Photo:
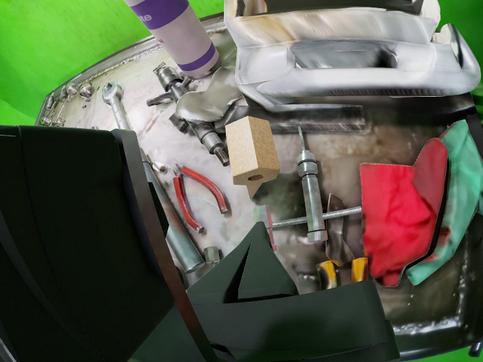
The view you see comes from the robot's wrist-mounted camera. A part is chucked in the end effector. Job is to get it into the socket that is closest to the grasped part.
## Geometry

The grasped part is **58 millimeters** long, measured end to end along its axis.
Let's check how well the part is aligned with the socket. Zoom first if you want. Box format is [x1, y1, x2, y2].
[220, 150, 320, 250]
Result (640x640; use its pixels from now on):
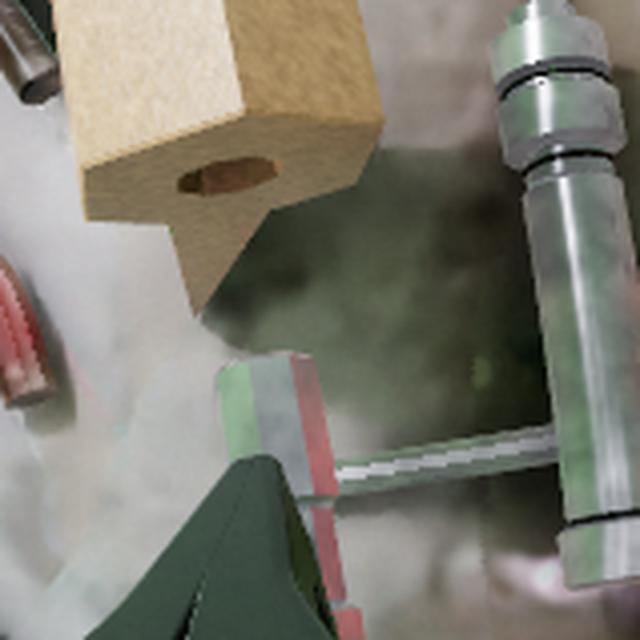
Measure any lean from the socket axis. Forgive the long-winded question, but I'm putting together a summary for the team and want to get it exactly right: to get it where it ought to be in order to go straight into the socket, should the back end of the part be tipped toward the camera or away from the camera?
Away
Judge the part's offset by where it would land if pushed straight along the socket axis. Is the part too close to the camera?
Yes.
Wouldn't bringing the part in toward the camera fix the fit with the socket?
No
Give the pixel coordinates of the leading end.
(262, 365)
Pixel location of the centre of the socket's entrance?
(229, 176)
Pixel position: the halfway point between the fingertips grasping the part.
(269, 498)
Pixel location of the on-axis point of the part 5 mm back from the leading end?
(269, 407)
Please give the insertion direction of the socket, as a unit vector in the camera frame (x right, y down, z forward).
[-0.15, -0.94, 0.31]
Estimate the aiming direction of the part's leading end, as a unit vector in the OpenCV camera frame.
[-0.14, -0.91, 0.38]
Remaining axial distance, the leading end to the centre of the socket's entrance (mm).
24.5 mm
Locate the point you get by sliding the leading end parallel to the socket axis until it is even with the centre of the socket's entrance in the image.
(226, 167)
